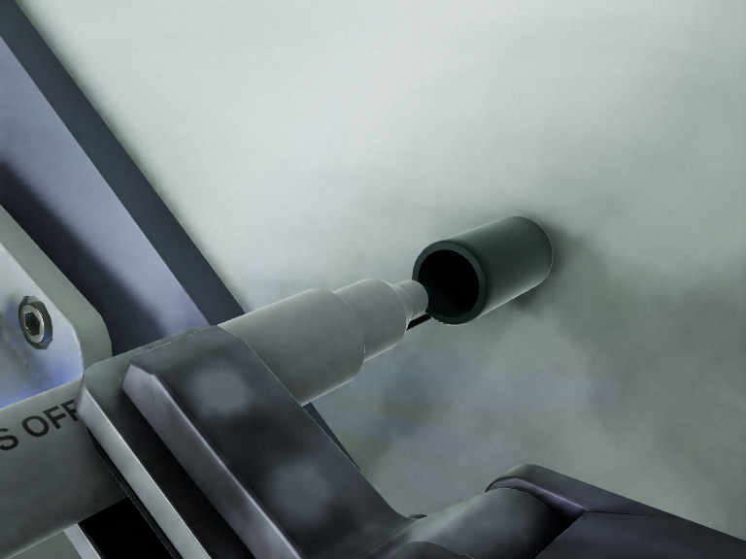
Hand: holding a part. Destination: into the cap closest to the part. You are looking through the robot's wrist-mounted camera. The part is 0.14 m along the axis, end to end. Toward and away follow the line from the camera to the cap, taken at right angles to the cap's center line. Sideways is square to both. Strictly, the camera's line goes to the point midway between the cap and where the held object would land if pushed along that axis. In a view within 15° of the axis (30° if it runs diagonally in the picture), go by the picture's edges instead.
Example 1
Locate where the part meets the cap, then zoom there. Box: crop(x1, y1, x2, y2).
crop(300, 180, 530, 410)
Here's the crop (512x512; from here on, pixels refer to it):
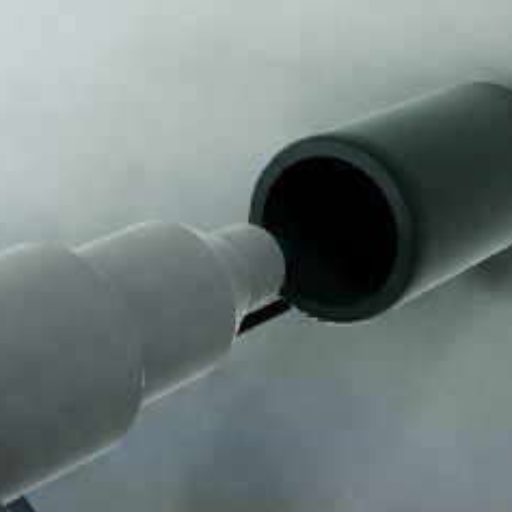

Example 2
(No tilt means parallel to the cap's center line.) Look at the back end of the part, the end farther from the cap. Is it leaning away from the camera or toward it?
Away

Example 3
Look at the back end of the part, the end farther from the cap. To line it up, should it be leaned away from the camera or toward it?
Toward it

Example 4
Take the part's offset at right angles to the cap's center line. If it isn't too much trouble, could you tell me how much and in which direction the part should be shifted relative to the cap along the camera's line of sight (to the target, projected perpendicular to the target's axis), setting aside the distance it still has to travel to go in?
4.1 mm toward the camera
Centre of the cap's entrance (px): (329, 232)
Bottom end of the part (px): (280, 249)
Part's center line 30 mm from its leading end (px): (58, 349)
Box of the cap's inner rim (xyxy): [263, 156, 398, 306]
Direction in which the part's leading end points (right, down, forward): [0.63, -0.25, 0.74]
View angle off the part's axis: 39°
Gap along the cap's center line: 2.2 mm
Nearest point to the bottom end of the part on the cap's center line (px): (316, 237)
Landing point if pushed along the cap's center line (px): (293, 243)
